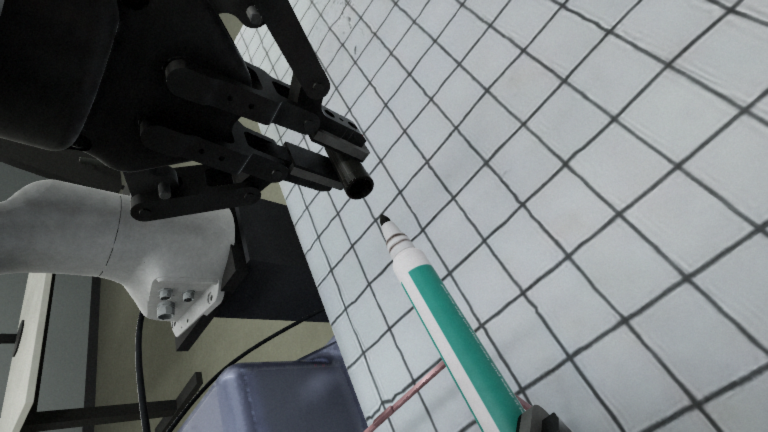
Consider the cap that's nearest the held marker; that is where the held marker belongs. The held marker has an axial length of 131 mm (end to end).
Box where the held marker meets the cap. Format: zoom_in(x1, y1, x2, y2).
zoom_in(320, 140, 430, 250)
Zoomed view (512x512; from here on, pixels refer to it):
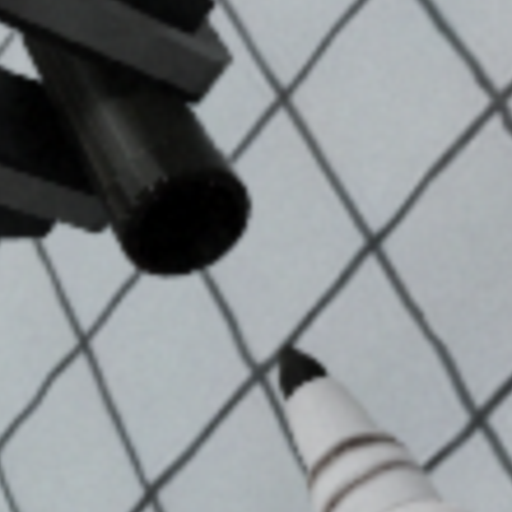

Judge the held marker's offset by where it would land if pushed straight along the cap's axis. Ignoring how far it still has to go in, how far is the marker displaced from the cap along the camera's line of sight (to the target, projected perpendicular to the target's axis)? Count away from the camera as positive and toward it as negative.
+1.9 mm

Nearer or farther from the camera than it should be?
farther

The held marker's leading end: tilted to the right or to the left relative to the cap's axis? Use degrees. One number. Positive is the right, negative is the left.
0

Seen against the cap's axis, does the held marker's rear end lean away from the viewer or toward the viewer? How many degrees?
1° away
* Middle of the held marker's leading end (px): [284, 349]
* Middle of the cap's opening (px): [188, 226]
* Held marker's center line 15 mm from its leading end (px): [341, 445]
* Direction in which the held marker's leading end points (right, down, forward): [-0.40, -0.67, 0.62]
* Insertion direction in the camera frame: [-0.39, -0.66, 0.64]
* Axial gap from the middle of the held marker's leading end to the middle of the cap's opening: 21.7 mm
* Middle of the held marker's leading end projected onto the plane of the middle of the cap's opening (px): [211, 226]
